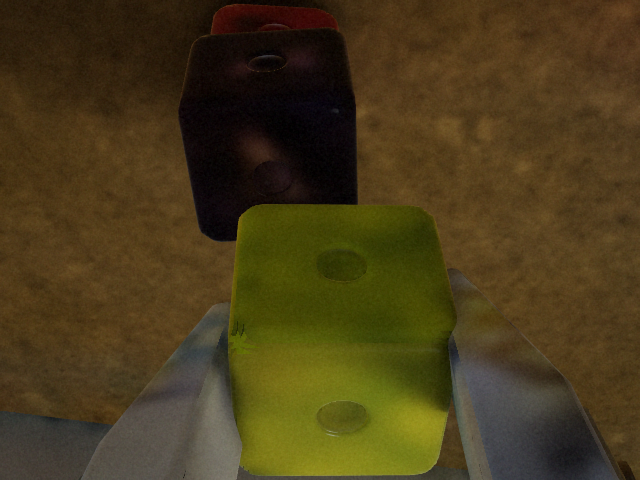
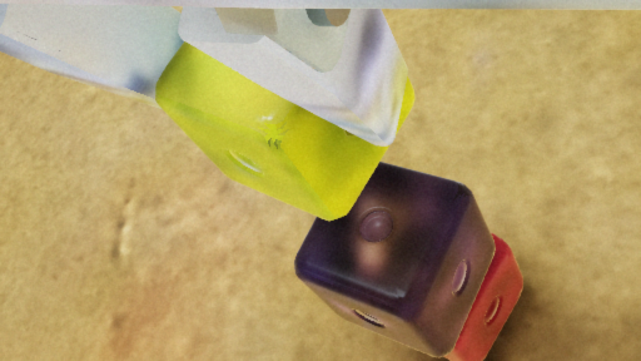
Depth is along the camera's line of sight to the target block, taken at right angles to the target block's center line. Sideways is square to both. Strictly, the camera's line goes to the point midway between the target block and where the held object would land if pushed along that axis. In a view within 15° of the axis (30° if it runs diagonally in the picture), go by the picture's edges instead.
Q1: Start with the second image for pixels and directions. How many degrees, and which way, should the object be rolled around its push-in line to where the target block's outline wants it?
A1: 4° counterclockwise.
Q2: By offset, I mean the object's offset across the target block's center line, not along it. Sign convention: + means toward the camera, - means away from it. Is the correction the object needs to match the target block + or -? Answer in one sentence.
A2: The correction is +.
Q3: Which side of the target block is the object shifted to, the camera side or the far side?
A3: The far side, 14.0 mm.
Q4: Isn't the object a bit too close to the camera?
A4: No
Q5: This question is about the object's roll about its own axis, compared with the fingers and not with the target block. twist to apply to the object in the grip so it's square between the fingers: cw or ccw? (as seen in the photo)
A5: ccw
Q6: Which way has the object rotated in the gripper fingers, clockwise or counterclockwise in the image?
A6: Clockwise
